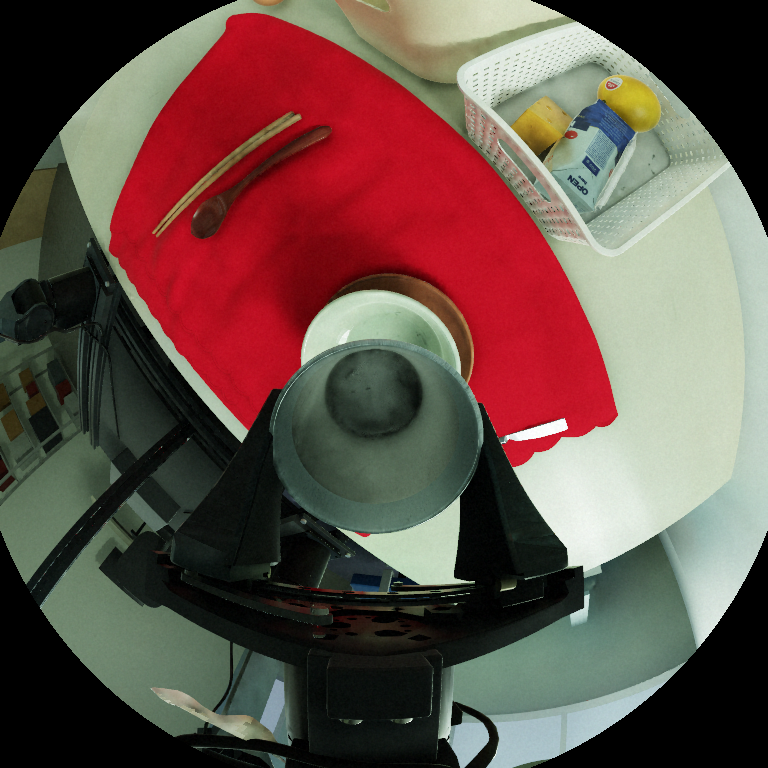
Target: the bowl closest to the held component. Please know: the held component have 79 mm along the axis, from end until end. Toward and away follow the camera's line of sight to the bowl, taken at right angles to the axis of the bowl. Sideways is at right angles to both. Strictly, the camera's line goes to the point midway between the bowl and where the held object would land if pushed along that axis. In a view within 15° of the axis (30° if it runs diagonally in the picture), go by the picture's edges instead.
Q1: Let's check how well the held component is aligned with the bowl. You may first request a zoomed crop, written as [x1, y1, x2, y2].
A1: [200, 230, 590, 620]
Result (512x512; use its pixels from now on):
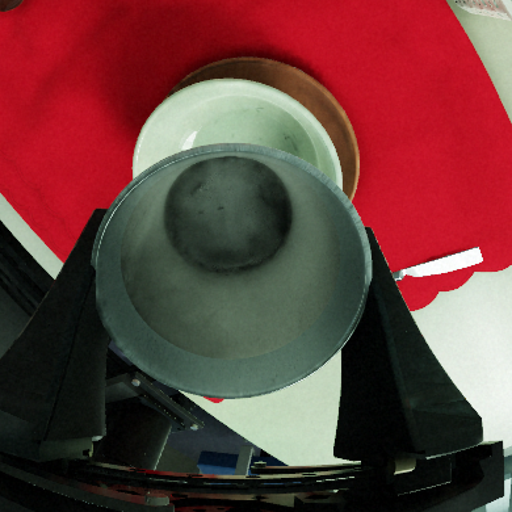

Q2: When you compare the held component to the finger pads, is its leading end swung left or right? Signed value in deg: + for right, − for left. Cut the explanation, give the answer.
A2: 0

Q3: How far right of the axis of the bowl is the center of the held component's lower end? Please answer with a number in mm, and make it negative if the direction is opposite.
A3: 4.3

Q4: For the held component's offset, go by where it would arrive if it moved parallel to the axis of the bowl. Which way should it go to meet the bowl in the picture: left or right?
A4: Left

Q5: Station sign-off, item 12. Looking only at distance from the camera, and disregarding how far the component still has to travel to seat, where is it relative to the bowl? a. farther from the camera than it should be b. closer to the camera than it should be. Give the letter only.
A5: b

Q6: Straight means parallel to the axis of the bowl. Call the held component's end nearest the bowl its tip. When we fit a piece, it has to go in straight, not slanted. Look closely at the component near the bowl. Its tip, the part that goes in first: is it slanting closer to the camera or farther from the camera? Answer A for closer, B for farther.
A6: B

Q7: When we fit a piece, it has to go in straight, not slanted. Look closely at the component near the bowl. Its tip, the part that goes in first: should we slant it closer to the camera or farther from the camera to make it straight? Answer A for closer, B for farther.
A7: A

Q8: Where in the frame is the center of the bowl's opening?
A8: (231, 189)

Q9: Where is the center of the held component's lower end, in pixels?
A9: (228, 215)

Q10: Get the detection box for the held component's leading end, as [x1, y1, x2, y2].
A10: [167, 153, 289, 271]

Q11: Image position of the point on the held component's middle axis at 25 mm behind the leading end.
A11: (229, 231)

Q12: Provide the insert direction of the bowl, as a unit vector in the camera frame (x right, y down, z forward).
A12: [0.19, -0.45, 0.87]

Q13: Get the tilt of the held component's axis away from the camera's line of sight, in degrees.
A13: 15

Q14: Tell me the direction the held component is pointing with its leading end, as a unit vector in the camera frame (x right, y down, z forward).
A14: [-0.05, -0.22, 0.97]

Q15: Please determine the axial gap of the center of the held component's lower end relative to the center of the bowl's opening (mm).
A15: 45.3

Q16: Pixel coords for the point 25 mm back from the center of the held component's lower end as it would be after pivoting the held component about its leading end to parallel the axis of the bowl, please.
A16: (214, 244)

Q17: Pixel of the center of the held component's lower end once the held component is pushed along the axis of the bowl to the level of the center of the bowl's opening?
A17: (245, 177)
